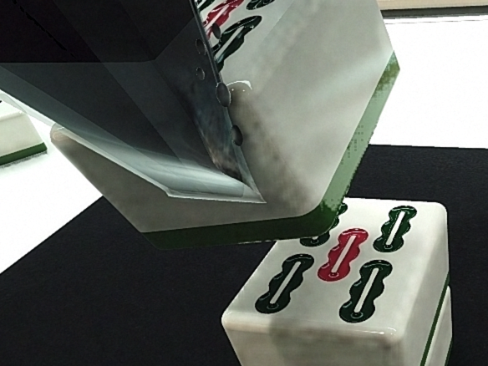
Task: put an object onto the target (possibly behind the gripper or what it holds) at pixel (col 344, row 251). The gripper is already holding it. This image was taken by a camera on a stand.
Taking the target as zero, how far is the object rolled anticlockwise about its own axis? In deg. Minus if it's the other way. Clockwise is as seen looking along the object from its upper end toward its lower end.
-0.8
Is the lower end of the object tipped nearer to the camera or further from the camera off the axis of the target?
further
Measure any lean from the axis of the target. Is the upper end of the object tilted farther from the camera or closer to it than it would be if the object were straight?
closer
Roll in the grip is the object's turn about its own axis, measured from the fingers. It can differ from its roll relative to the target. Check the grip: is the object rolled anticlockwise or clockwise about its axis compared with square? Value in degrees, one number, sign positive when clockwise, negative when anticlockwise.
0.2
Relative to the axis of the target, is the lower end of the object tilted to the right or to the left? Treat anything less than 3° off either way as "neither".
right
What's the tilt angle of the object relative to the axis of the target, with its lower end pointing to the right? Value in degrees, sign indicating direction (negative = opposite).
15.8
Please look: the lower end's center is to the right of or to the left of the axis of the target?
left
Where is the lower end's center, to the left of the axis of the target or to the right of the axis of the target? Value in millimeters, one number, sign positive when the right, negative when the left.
-5.9
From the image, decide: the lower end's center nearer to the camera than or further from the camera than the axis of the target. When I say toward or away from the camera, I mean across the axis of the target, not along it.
further
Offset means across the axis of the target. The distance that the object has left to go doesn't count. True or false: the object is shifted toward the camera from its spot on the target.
False
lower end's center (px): [287, 155]
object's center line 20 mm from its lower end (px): [216, 37]
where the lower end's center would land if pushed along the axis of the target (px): [312, 249]
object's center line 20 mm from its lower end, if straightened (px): [253, 23]
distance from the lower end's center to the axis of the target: 6.6 mm
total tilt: 16.4°
